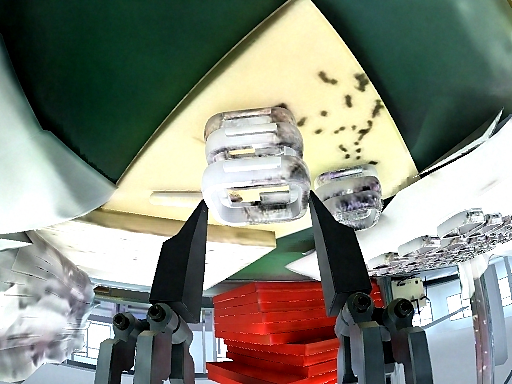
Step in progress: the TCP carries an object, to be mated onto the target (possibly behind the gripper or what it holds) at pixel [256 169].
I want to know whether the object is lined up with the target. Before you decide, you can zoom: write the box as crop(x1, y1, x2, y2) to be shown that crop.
crop(190, 80, 380, 270)
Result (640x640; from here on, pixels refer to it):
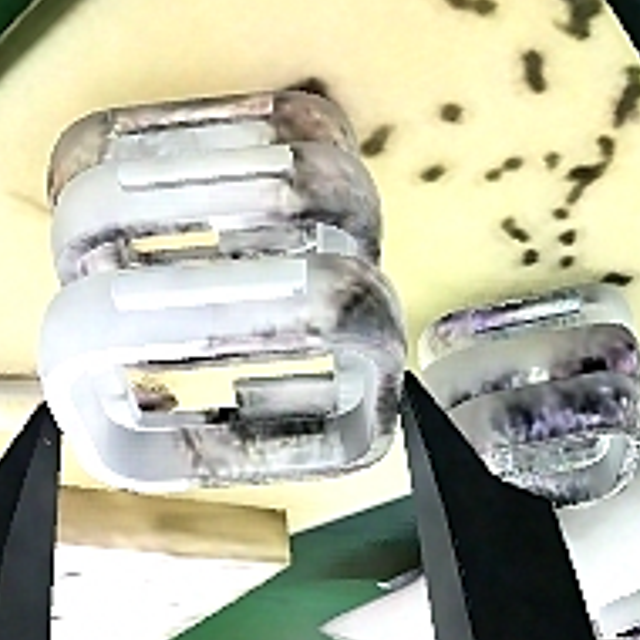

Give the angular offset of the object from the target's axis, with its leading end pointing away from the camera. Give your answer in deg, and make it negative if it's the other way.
+3

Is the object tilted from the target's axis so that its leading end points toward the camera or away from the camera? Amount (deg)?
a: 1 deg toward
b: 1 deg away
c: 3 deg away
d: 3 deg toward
c

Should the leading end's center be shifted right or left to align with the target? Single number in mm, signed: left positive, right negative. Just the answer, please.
0

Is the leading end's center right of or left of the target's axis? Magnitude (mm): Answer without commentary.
0 mm

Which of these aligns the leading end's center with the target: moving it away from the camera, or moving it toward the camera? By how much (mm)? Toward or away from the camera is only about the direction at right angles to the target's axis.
Away, 1 mm

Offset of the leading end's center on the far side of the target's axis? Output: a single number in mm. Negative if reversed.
-1
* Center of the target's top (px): (223, 300)
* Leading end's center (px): (226, 354)
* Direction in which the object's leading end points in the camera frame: [-0.03, -0.84, 0.54]
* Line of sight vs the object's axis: 56 deg
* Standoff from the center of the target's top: 10 mm
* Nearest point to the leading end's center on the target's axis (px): (226, 358)
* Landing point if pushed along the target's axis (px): (223, 297)
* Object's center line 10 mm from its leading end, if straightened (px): (230, 415)
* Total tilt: 3 deg
